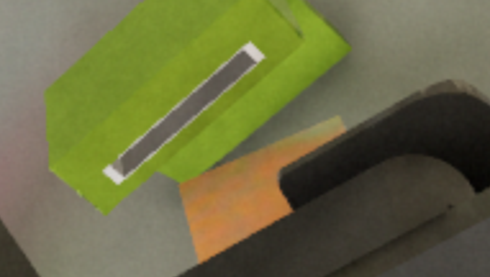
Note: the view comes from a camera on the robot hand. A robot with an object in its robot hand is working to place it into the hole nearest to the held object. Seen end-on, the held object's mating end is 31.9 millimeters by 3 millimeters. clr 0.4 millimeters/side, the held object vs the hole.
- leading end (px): (260, 154)
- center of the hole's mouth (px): (182, 114)
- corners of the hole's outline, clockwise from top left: (109, 165), (243, 48), (257, 62), (124, 178)
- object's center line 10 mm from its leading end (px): (272, 190)
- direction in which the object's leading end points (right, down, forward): [-0.19, -0.66, 0.73]
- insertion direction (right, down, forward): [-0.15, -0.53, 0.84]
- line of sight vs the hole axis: 28°
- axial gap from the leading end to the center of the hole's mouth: 3.3 mm
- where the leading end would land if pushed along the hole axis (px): (257, 146)
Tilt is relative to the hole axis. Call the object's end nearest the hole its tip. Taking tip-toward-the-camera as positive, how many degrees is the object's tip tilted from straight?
10 degrees
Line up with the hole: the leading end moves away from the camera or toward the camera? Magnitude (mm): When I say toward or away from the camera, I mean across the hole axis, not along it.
11.0 mm toward
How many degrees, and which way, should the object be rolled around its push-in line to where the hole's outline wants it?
17° counterclockwise.
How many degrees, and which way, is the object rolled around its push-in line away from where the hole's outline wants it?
17° clockwise.
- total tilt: 10°
